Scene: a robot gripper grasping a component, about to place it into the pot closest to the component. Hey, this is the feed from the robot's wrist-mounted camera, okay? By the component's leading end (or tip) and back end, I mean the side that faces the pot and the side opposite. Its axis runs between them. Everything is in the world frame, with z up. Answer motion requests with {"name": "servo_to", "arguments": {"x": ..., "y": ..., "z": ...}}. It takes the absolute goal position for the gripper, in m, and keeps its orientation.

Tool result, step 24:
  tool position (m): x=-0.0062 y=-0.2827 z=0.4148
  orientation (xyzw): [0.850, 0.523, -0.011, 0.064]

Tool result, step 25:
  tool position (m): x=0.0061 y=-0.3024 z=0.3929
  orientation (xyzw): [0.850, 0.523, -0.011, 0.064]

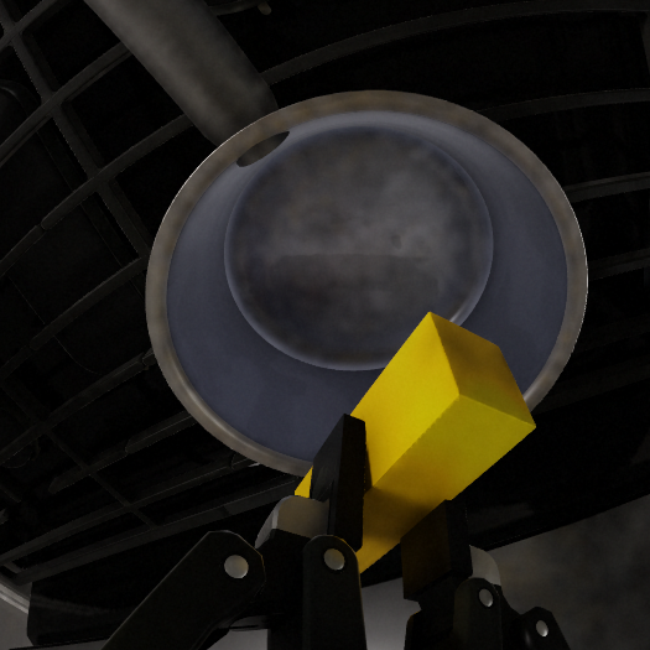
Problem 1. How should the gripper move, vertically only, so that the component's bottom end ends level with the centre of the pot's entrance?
{"name": "servo_to", "arguments": {"x": 0.0061, "y": -0.3024, "z": 0.3594}}
